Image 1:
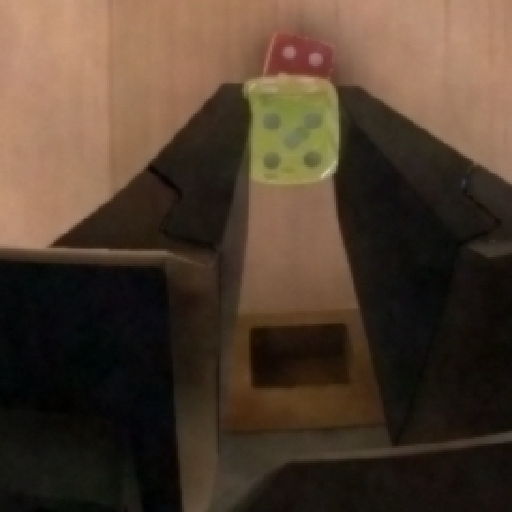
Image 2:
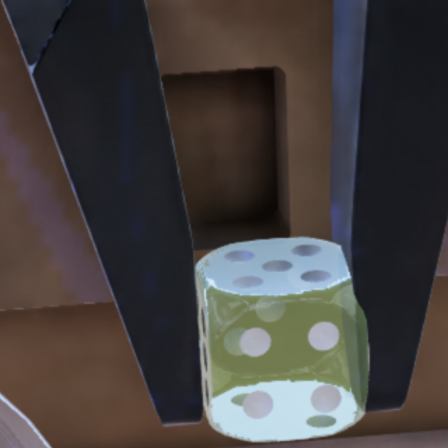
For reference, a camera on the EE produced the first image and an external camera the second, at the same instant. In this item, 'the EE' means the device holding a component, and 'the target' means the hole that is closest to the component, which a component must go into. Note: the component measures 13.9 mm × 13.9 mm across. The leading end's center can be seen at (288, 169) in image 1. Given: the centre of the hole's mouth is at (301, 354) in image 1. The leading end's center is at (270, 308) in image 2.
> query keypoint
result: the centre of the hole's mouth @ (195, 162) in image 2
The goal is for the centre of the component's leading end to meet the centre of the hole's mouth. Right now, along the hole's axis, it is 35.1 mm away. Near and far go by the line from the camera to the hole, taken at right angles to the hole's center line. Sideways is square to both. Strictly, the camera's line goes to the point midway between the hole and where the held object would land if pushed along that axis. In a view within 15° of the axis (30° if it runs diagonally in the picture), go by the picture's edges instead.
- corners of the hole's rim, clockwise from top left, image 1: (249, 327), (346, 322), (360, 382), (250, 389)
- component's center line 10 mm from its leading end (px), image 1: (288, 108)
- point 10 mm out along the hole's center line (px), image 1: (302, 309)
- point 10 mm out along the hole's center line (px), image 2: (209, 194)
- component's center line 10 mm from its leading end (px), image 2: (284, 352)
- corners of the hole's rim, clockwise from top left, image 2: (98, 79), (285, 65), (290, 243), (107, 257)
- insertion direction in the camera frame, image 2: [-0.08, -0.36, 0.93]
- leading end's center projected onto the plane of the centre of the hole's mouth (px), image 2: (218, 186)
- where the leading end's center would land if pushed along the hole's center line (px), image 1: (288, 346)
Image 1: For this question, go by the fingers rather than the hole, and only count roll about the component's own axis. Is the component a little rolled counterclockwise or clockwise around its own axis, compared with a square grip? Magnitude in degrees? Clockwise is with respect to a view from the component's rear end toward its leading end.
clockwise, 1°
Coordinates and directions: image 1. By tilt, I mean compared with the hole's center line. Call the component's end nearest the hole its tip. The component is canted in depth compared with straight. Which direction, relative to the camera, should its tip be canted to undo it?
Away from the camera
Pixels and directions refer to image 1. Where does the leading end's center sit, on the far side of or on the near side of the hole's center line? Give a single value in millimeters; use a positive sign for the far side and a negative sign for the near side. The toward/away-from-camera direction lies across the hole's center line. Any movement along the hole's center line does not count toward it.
+2.5
